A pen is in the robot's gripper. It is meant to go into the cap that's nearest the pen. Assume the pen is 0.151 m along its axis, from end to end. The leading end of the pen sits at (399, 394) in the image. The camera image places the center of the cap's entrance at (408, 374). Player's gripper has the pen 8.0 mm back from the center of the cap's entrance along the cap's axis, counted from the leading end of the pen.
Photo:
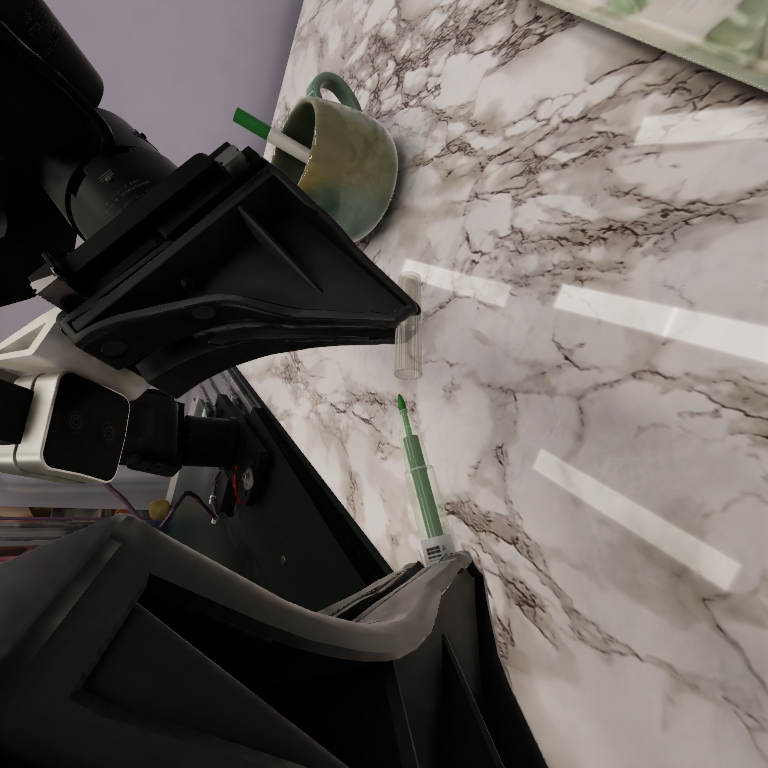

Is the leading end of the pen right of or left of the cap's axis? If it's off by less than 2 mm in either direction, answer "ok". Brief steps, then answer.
Leading end at (399, 394), cap at (408, 374)
Gap along the axis ≈ 8.0 mm
Pushed straight in, it lands at (399, 372)
Its miss has a component of 9.0 px left
Scale that way ≈ 2.83 px/mm
Offset = 9.0 / 2.83 = 3.2 mm
Final answer: Left
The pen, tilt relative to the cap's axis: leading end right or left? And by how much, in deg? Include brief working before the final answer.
Leading end at (399, 394)
50 mm back along its center line: (437, 543)
If it were straight, that would be at (396, 547)
The difference has a component of 40.7 px right
At about 3.3 px/mm, that's 40.7 / 3.3 = 12.3 mm
Its back end leans asin(12.3 / 50) = 14° that way, so its leading end points left
Final answer: 14° left
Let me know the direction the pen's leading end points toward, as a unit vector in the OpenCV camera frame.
[-0.22, -0.89, 0.39]
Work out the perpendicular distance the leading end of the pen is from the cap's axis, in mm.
3.4
